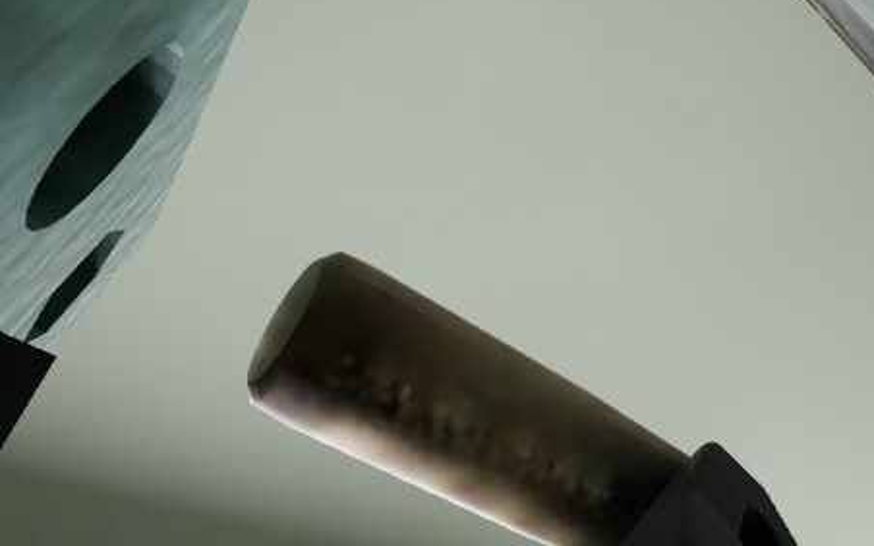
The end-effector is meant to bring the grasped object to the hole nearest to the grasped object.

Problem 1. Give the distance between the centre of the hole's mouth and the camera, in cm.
11.3 cm

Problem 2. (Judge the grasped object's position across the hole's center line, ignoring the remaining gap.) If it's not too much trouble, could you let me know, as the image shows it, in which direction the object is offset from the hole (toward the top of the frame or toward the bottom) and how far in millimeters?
Toward the bottom of the frame, 7.7 mm

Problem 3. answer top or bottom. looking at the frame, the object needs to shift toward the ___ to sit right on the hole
top

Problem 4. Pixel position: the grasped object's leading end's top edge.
(327, 247)

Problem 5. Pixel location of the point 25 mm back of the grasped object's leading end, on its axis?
(426, 393)

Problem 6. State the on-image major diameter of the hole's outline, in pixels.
238

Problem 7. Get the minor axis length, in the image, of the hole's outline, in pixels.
56

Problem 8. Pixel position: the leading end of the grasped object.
(284, 319)

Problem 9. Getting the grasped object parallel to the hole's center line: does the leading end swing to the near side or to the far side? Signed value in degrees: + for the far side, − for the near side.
6

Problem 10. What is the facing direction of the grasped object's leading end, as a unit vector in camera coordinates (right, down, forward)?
[-0.78, -0.51, -0.36]

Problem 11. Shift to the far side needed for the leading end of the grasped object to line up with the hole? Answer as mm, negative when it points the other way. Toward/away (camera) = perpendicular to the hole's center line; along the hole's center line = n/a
1.8

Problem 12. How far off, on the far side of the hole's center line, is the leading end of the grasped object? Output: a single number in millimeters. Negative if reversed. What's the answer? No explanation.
-1.8

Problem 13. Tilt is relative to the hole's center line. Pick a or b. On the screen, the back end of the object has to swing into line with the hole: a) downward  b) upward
a

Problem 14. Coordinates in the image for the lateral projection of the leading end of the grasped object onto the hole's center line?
(315, 274)

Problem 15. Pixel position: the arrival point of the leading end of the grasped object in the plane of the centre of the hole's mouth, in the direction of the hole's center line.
(69, 180)

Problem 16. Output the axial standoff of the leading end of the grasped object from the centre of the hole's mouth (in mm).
33.5

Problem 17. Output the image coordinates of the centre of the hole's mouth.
(110, 136)
